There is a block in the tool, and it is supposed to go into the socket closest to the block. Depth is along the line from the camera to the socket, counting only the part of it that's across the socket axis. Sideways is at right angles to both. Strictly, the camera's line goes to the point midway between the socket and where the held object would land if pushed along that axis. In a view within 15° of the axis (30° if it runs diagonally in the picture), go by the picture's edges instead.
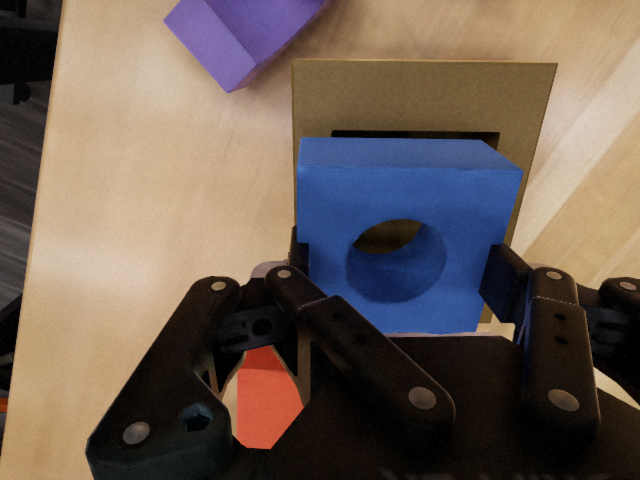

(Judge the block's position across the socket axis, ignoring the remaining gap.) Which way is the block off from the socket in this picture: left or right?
left
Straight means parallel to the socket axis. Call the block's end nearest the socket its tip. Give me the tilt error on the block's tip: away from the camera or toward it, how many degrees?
Toward the camera, 4°
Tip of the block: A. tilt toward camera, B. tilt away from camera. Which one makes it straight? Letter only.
B
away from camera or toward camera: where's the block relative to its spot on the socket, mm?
toward camera, 6.6 mm
